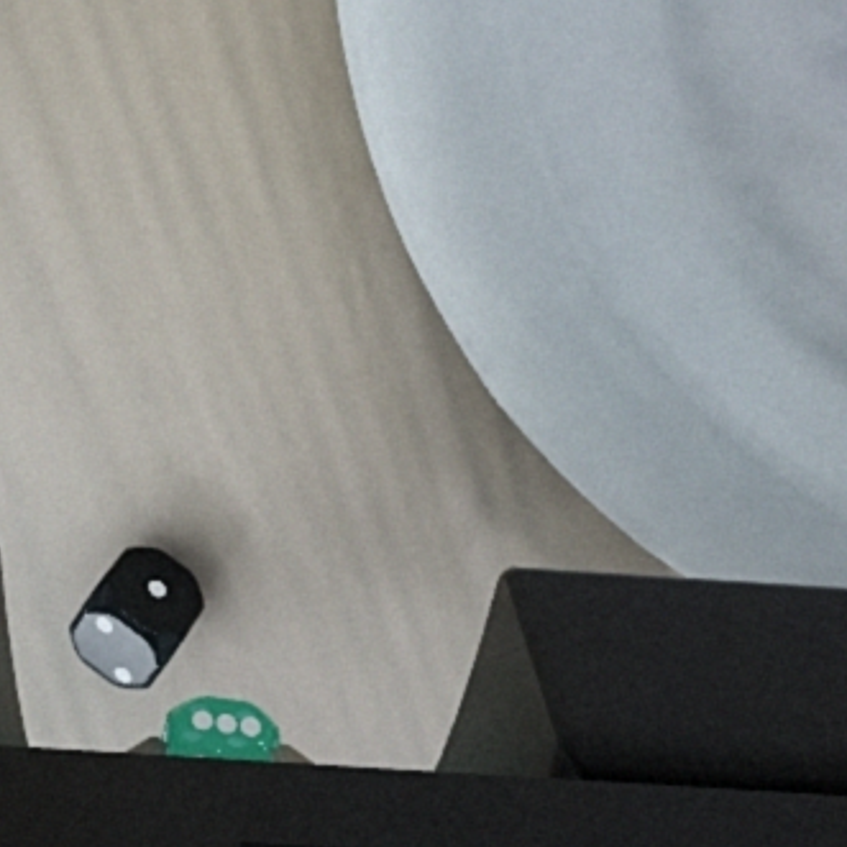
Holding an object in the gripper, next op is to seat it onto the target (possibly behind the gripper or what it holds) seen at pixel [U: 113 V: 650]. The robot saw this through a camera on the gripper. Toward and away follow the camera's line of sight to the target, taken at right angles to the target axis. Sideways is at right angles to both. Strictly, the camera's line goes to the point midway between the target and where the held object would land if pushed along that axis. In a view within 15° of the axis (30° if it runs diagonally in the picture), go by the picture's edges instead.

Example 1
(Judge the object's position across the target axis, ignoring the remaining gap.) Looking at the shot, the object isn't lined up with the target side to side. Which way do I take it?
Left
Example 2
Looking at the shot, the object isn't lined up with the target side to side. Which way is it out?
Right
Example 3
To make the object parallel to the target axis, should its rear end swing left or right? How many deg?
left, 24 degrees
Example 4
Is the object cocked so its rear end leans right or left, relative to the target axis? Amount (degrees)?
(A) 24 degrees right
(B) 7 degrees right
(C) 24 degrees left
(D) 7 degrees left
A
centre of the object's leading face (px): (218, 725)
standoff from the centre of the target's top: 4.4 mm
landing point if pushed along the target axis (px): (232, 700)
